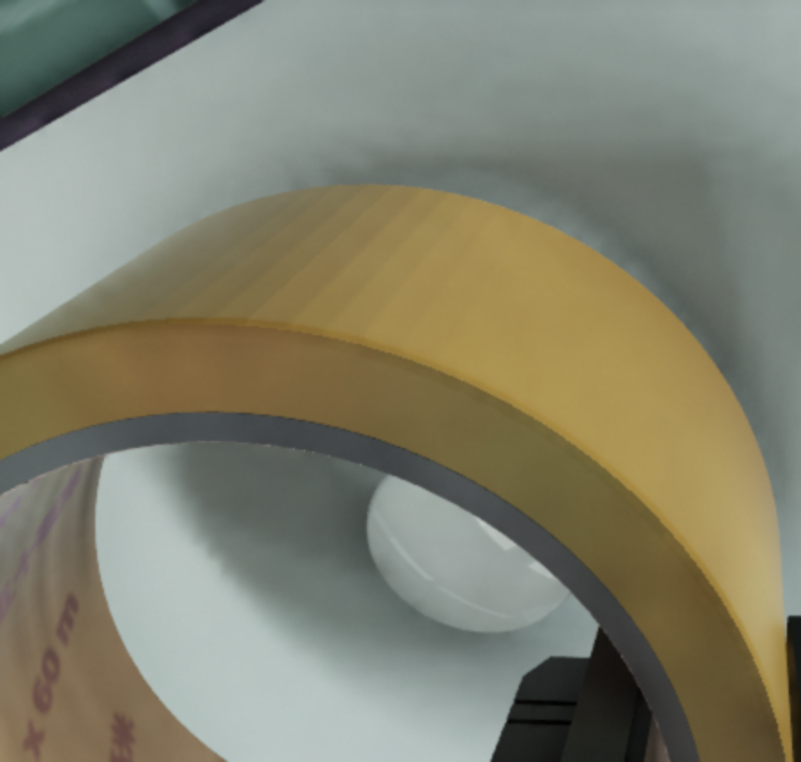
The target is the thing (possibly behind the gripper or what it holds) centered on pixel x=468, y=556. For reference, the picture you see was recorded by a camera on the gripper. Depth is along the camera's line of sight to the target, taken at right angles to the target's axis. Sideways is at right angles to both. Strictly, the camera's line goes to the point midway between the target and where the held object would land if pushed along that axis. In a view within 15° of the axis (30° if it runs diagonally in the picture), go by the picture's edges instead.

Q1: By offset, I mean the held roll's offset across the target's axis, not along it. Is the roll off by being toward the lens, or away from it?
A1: Toward the lens, 3 mm.
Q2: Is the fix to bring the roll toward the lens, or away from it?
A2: Away from the lens, 3 mm.
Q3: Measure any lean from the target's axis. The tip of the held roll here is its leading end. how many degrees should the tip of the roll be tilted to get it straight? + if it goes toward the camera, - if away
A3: +10.9°
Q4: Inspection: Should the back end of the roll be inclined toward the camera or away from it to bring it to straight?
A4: The back end should be inclined 10.9° away from the camera.
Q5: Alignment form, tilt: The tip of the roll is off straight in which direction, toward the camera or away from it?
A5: The tip is off straight by 10.9° away from the camera.
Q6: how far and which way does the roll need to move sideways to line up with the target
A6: 8 mm right
